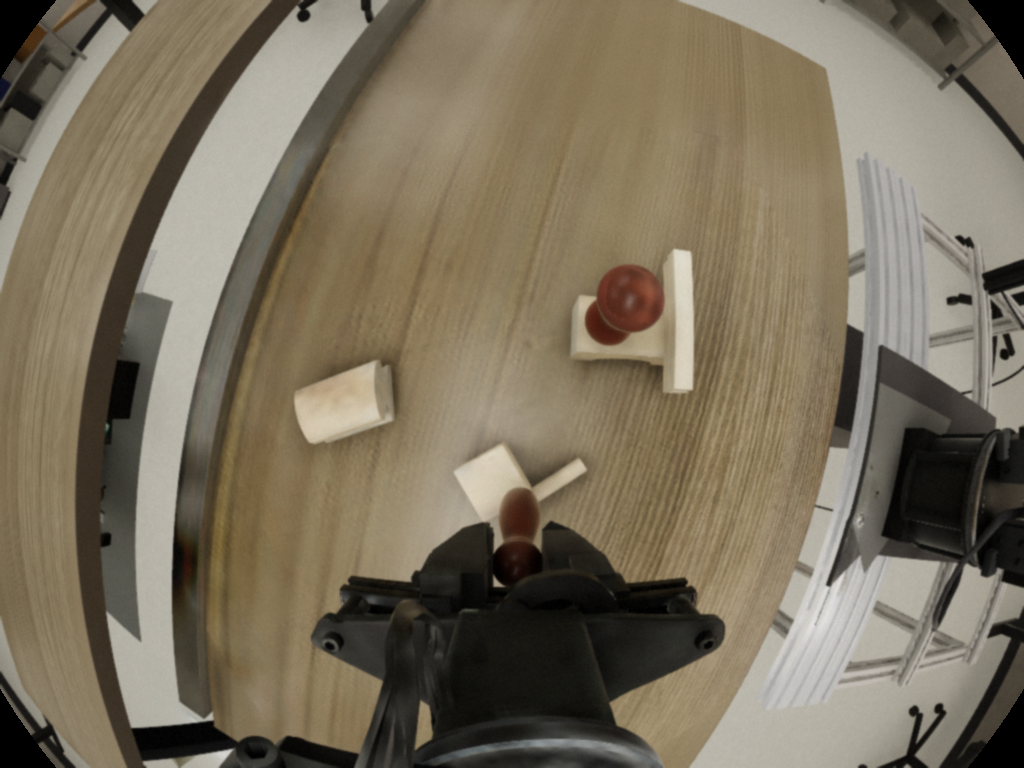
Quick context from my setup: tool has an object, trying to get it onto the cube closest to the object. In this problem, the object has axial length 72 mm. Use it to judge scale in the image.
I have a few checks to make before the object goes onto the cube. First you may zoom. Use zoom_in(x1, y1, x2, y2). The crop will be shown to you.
zoom_in(370, 390, 620, 640)
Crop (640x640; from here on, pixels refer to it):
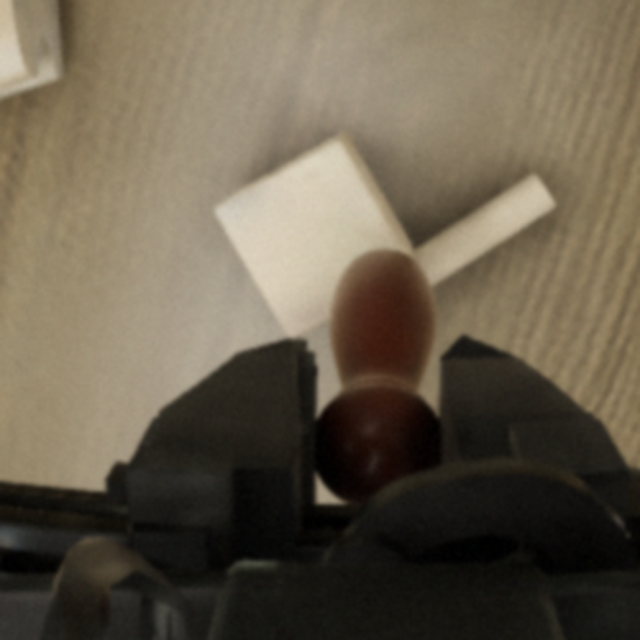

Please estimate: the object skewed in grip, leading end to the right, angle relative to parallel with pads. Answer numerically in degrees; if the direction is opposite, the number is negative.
+2

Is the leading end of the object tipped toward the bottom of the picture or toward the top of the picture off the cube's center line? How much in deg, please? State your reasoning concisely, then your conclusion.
Leading end at [384, 290]
50 mm back along its center line: [379, 404]
If it were straight, that would be at [383, 363]
The difference has a component of 42.1 px toward the bottom of the picture
At about 6.42 px/mm, that's 42.1 / 6.42 = 6.6 mm
Its back end leans asin(6.6 / 50) = 8° that way, so its leading end points toward the top of the picture
Final answer: Up, 8°

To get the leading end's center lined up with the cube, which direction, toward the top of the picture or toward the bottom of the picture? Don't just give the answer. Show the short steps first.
Leading end at [384, 290], cube at [314, 242]
Gap along the axis ≈ 3.3 mm
Pushed straight on, it lands at [384, 286]
Its miss has a component of 43.4 px toward the bottom of the picture
Scale that way ≈ 5.01 px/mm
Offset = 43.4 / 5.01 = 8.7 mm
Final answer: Up

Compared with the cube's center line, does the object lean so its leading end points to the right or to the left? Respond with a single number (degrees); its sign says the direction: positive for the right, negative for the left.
+1

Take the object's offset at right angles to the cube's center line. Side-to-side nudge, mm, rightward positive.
-13.6 mm

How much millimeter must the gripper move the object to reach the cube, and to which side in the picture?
13.6 mm to the left
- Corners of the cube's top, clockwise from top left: [211, 211], [340, 139], [417, 272], [288, 341]
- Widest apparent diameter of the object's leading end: 91 px
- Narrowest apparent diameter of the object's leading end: 84 px
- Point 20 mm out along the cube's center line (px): [306, 261]
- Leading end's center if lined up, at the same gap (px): [312, 245]
